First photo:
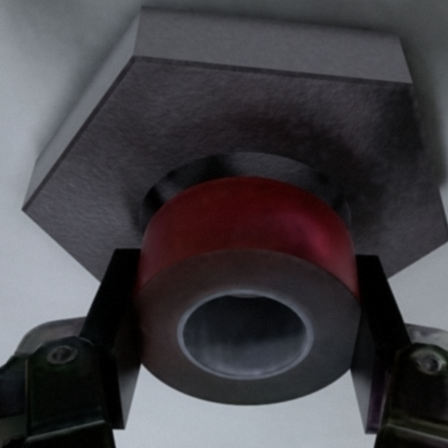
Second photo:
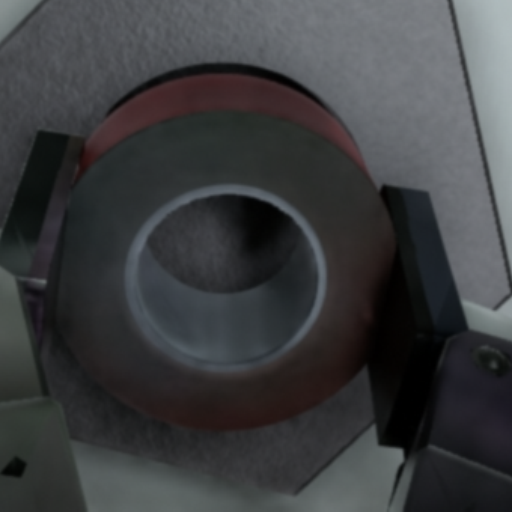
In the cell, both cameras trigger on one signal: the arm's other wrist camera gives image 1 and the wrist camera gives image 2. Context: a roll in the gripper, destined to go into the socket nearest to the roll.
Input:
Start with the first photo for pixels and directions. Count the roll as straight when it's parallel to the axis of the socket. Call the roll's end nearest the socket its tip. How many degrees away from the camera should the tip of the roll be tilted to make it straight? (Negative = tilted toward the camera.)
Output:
-11°

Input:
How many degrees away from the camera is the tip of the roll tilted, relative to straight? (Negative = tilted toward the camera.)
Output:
11°

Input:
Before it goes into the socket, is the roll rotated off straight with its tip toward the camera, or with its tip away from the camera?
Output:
It's rotated with its tip away from the camera.

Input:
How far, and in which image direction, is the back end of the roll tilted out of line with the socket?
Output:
2° to the left

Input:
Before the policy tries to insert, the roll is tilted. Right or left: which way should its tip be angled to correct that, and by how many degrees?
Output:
Left, 2 degrees

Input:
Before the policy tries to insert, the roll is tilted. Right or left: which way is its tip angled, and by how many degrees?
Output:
Right, 2 degrees
